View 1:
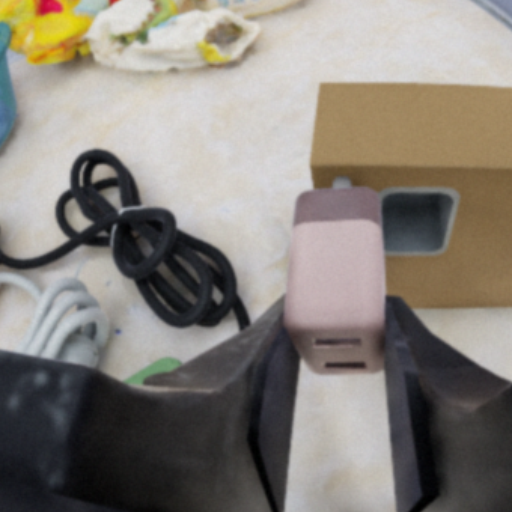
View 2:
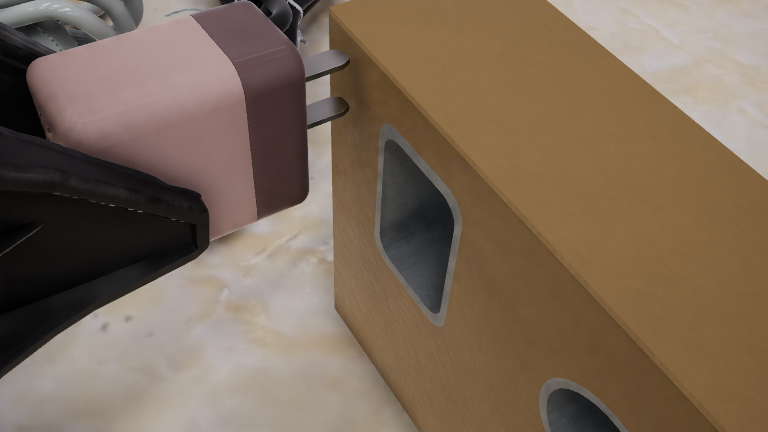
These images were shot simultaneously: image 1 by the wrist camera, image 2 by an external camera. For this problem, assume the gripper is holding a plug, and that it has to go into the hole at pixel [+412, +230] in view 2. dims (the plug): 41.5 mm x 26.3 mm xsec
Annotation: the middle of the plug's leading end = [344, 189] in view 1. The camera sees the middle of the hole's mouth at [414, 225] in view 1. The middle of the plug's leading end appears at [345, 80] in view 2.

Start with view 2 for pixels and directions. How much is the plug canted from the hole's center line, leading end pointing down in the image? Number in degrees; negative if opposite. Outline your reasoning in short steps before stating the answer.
Leading end at [345, 80]
50 mm back along its center line: [127, 157]
If it were straight, that would be at [128, 163]
The difference has a component of 4.1 px up in the image
At about 5.14 px/mm, that's 4.1 / 5.14 = 0.8 mm
Its rear end leans asin(0.8 / 50) = 1° that way, so its leading end points down in the image
=> 1
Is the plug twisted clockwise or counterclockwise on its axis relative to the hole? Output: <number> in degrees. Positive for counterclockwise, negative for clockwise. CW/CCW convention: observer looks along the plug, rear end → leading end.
4
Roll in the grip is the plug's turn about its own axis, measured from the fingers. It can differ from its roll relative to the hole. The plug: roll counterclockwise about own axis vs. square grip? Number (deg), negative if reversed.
5
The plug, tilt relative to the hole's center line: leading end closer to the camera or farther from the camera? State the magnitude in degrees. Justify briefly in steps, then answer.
If it were straight, the plug would be seen about 67° from end-on
It's seen about 65° from end-on
Its rear end leans 67 - 65 = 2° closer to the camera, so its leading end points farther from the camera
=> 2 degrees farther
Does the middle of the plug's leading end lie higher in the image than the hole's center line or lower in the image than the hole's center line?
higher
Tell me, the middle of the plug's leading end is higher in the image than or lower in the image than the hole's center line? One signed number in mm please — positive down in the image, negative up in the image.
-37.0
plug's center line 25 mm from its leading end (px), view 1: [342, 247]
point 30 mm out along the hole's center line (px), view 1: [418, 292]
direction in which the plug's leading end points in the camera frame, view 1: [-0.02, -0.82, 0.57]
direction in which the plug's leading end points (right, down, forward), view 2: [0.83, -0.37, 0.41]
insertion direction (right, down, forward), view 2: [0.85, -0.39, 0.36]
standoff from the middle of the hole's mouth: 1.9 mm
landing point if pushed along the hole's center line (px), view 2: [353, 77]
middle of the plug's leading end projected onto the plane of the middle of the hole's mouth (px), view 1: [344, 185]
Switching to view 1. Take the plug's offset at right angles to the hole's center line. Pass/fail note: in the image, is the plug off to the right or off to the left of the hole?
Off to the left
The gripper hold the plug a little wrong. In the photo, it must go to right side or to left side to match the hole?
Right side
